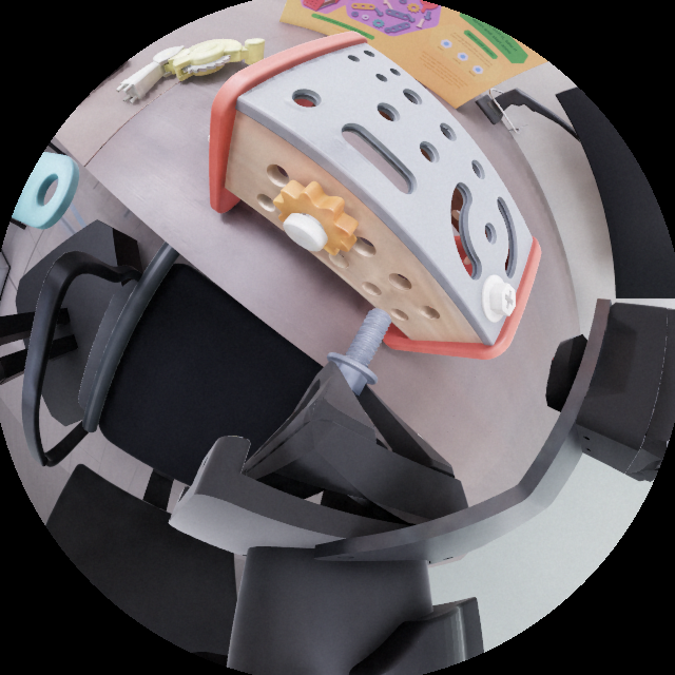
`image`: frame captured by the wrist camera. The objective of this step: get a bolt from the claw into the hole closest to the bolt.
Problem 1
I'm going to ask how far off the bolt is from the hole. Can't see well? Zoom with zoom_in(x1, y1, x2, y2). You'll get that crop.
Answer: zoom_in(300, 240, 460, 400)
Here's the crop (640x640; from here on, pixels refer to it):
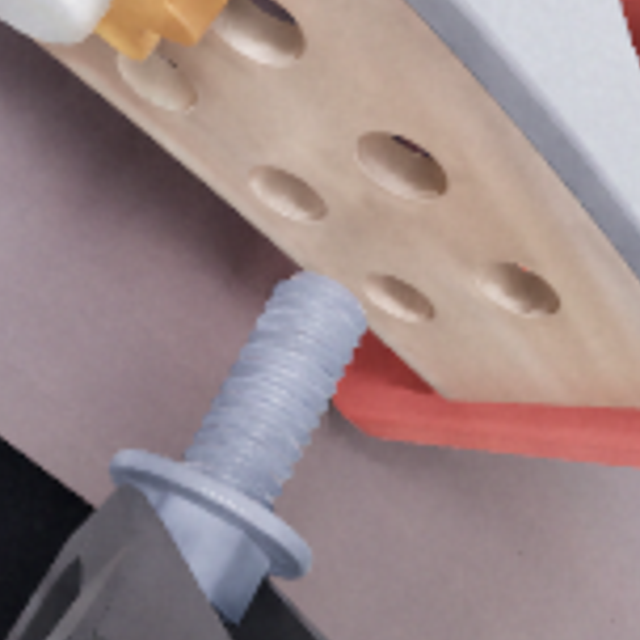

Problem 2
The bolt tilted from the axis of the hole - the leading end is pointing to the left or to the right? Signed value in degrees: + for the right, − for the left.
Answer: -1

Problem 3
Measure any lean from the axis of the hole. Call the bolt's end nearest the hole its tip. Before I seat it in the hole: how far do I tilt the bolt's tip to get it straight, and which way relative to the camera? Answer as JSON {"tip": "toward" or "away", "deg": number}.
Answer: {"tip": "toward", "deg": 4}

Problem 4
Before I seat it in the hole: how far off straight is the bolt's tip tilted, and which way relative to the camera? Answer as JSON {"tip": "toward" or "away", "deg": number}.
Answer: {"tip": "away", "deg": 4}

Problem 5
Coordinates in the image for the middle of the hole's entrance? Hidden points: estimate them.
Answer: [400, 167]

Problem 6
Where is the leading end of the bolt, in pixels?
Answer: [329, 299]

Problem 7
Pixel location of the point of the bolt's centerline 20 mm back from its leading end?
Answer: [274, 404]

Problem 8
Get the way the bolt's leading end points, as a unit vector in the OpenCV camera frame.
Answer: [0.48, -0.82, 0.30]

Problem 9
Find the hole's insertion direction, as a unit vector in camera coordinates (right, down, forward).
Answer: [0.50, -0.84, 0.23]

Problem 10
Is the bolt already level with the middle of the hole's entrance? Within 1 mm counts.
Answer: no

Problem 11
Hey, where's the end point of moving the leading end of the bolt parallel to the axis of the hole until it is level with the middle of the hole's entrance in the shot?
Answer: [398, 168]
